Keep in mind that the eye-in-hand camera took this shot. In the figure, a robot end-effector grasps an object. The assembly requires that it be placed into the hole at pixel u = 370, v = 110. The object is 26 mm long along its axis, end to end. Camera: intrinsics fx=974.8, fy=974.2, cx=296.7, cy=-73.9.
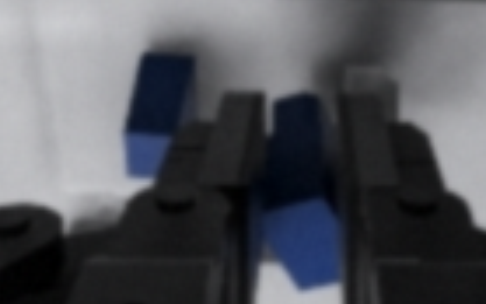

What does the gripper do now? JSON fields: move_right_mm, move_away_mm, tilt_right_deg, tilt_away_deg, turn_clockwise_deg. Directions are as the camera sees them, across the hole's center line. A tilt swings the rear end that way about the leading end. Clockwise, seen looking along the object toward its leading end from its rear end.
{"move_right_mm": 10.5, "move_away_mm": 0.2, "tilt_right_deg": -6, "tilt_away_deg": -8, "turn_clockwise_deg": 0}
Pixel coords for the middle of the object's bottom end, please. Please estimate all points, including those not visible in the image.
[310, 125]
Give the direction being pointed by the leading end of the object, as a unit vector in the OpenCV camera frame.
[0.01, -0.58, 0.81]
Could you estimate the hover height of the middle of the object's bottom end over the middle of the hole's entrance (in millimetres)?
6.4 mm
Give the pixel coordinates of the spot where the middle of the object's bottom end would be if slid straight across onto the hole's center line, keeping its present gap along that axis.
[369, 132]
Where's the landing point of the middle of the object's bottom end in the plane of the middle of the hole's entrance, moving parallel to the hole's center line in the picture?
[314, 103]
